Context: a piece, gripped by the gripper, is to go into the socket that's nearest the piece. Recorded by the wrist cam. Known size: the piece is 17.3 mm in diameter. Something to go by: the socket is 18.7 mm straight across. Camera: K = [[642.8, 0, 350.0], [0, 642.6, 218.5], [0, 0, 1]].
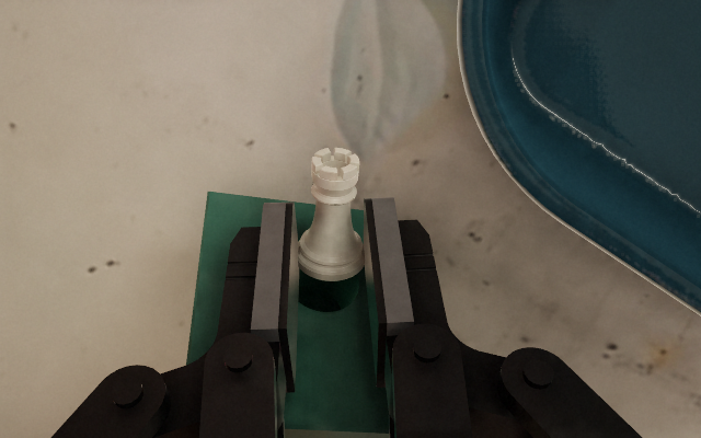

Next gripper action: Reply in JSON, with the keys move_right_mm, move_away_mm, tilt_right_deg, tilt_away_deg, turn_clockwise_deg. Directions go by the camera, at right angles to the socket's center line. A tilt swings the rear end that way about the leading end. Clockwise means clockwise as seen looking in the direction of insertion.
{"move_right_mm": -0.1, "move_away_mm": -2.6, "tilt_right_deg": 13, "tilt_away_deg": -10, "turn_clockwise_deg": 0}
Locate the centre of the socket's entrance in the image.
[322, 279]
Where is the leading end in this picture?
[330, 259]
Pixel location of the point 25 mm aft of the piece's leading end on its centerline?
[334, 174]
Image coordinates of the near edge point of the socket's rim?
[311, 309]
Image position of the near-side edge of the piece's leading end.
[320, 282]
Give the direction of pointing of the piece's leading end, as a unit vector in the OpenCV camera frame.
[-0.06, 0.79, 0.60]
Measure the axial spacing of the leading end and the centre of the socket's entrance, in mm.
5 mm
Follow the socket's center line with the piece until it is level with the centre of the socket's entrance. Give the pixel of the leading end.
[325, 271]
